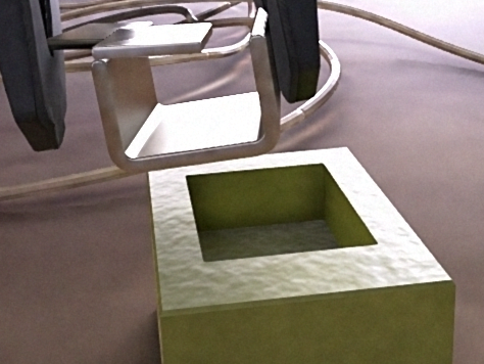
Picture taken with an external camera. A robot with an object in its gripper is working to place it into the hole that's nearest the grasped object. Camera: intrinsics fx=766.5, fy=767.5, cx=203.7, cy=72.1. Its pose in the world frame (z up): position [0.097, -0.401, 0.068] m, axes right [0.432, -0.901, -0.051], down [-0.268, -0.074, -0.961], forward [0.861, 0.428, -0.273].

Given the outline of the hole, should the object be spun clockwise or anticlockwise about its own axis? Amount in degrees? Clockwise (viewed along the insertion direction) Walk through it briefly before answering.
Across its leading end, its midline runs from [138, 145] to [278, 125]
Matched to the hole, that would run from [136, 149] to [277, 121]
So it's rolled about 11° clockwise
=> anticlockwise, 11 degrees
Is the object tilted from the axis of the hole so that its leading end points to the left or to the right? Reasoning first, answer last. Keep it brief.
Leading end at [207, 135]
20 mm back along its center line: [186, 18]
If it were straight, that would be at [201, 18]
The difference has a component of 15.7 px to the left
At about 6.15 px/mm, that's 15.7 / 6.15 = 2.6 mm
Its rear end leans asin(2.6 / 20) = 7° that way, so its leading end points to the right
=> right
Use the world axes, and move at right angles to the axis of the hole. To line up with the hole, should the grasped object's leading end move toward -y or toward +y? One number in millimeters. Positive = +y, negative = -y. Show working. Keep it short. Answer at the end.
Move to the right ≈ 10.3 mm, along [0.41, -0.91, 0.00]
Move away from the viewer ≈ -0.6 mm, along [0.91, 0.41, 0.00]
y: 10.3 × -0.91 + -0.6 × 0.41 = -9.6 mm
=> -9.6
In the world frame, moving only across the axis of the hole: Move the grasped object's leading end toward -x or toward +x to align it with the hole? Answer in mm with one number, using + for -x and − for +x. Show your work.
Move to the right ≈ 10.3 mm, along [0.41, -0.91, 0.00]
Move away from the viewer ≈ -0.6 mm, along [0.91, 0.41, 0.00]
x: 10.3 × 0.41 + -0.6 × 0.91 = 3.7 mm
=> -3.7
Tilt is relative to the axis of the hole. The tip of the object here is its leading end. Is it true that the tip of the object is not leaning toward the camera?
No
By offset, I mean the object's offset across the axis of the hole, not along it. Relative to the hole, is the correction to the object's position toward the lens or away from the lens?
Toward the lens
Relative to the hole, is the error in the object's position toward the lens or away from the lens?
Away from the lens
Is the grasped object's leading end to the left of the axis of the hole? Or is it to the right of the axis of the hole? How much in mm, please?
left, 10.3 mm
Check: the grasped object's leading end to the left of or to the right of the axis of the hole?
left
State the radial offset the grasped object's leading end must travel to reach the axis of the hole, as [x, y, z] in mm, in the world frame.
[3.6, -9.7, 0.0]
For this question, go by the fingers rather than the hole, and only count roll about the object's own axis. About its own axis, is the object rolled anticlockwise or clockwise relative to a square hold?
clockwise
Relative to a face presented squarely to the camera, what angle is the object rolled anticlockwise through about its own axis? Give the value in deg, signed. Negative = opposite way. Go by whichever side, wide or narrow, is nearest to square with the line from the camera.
-8
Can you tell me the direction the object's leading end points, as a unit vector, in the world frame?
[-0.03, -0.15, -0.99]
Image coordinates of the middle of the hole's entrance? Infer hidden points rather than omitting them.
[271, 206]
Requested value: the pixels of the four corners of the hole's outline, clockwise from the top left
[184, 175], [323, 162], [379, 244], [203, 262]
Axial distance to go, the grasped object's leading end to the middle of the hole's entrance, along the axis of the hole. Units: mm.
13.1 mm
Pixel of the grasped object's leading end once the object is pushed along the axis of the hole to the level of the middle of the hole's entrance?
[211, 206]
